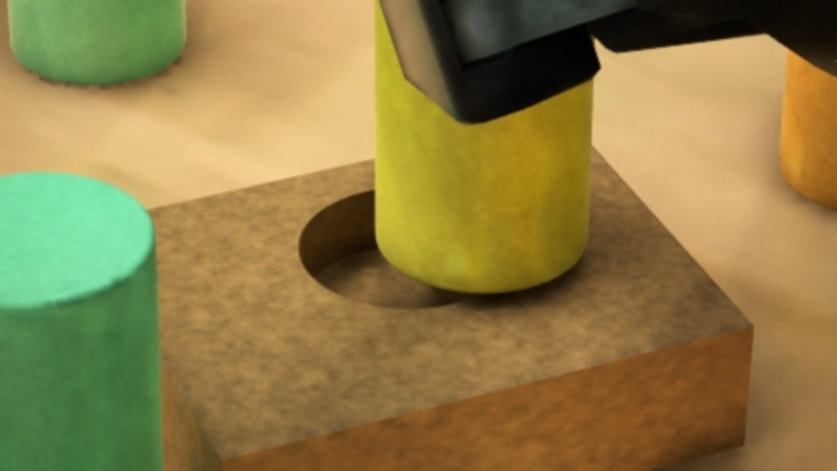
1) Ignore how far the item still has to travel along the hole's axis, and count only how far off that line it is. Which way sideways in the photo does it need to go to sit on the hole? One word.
left
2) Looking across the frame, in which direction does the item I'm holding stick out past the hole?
To the right.
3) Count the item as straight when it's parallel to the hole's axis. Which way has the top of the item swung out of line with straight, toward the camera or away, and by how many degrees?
Away from the camera, 2°
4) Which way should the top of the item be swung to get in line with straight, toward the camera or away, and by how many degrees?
Toward the camera, 2°
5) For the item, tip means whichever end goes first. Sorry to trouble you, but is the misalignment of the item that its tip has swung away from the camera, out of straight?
No
